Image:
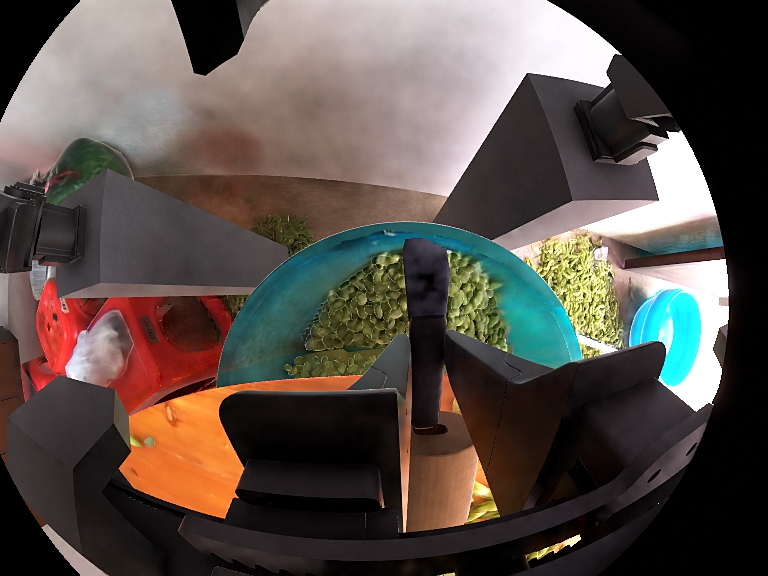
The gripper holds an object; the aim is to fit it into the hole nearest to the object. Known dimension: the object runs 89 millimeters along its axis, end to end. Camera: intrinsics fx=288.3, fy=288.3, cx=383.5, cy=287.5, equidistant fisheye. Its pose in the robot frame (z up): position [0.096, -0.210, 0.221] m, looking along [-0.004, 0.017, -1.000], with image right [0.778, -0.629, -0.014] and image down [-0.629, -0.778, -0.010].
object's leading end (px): (423, 425)
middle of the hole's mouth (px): (430, 429)
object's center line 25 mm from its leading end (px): (425, 388)
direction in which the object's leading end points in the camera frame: [0.05, 0.91, 0.40]
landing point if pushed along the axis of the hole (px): (423, 429)

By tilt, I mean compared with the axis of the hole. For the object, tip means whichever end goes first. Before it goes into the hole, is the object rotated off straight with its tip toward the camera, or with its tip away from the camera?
It's rotated with its tip away from the camera.

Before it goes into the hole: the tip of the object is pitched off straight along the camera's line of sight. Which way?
Away from the lens

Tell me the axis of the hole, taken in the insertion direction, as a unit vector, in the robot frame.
[-0.63, -0.78, 0.00]

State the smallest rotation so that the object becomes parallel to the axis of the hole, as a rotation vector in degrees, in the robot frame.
[-19, 15, -3]

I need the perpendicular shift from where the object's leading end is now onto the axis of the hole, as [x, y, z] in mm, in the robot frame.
[2.5, -2.0, -0.1]

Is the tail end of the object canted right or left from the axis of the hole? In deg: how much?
1° right
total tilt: 24°
